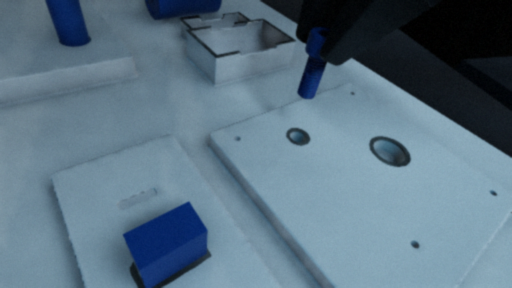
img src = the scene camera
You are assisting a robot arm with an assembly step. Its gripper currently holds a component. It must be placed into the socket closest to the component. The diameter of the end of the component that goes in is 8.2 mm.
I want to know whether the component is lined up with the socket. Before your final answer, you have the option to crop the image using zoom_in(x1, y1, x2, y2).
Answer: zoom_in(210, 10, 390, 190)
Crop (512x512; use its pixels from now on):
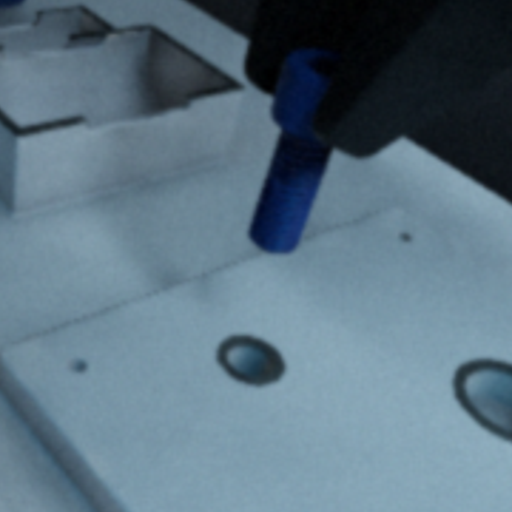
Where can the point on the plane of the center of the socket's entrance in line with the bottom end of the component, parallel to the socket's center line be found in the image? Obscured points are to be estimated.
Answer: [235, 353]
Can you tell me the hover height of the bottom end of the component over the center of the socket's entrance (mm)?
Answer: 25 mm
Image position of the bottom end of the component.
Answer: [272, 240]
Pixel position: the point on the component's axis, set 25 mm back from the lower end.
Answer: [322, 92]
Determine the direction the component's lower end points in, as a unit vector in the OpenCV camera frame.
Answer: [-0.16, 0.70, 0.70]
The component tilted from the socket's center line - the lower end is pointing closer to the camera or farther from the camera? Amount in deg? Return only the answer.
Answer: 0°
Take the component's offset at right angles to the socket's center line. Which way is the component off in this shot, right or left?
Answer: It's off to the left.
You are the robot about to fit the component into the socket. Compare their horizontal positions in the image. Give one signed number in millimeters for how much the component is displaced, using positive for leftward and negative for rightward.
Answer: +3 mm
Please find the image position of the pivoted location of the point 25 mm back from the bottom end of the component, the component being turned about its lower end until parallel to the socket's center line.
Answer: [320, 92]
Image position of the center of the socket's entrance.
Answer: [250, 359]
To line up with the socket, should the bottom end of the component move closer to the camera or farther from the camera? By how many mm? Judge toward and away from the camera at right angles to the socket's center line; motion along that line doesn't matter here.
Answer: 0 mm
